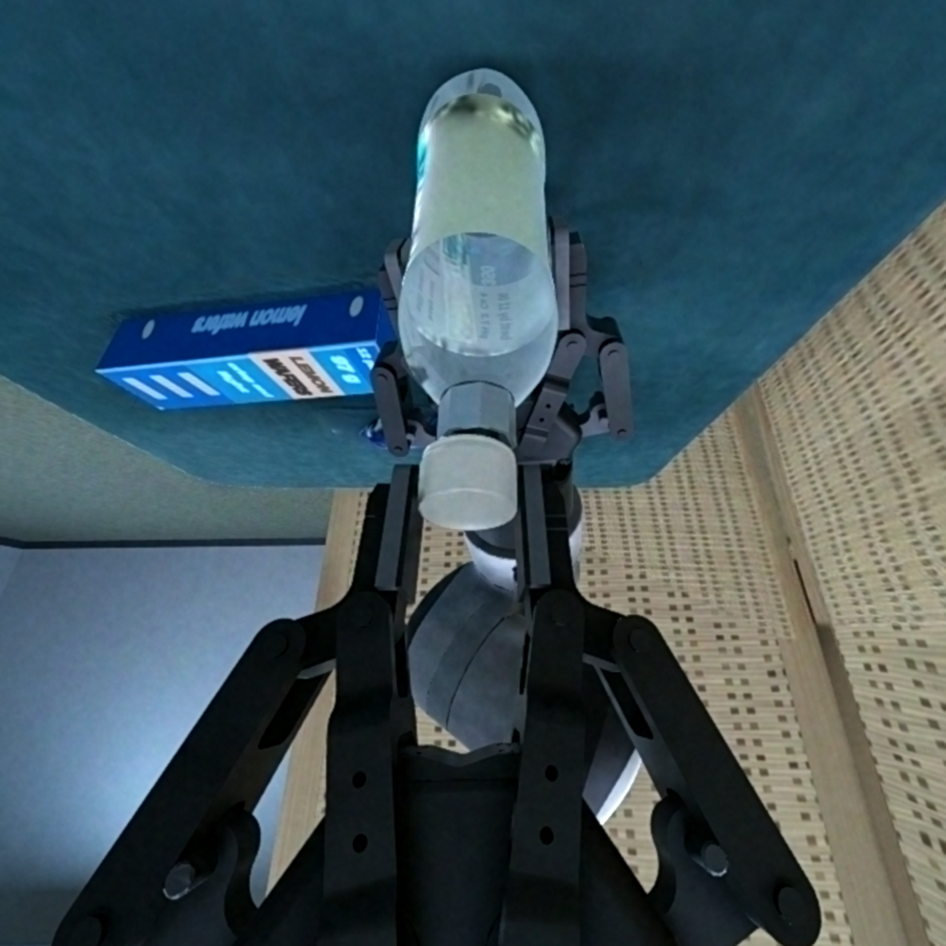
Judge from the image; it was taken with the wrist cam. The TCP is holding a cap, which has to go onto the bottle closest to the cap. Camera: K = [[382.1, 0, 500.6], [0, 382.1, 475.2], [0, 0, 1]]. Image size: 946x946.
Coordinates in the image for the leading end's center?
[469, 460]

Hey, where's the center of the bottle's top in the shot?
[476, 444]

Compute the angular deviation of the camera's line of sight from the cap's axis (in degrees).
59°

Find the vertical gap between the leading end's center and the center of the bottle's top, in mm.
3.8 mm

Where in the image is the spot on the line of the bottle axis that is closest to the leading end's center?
[476, 455]

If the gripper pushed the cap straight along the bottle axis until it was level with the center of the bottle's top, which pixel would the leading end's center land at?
[469, 449]

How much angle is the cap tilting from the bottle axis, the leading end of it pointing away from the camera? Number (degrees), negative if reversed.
6

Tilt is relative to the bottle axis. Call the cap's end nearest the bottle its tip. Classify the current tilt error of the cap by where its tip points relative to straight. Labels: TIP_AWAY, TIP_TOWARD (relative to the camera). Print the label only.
TIP_AWAY

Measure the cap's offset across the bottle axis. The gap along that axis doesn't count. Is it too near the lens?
No

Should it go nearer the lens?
Yes
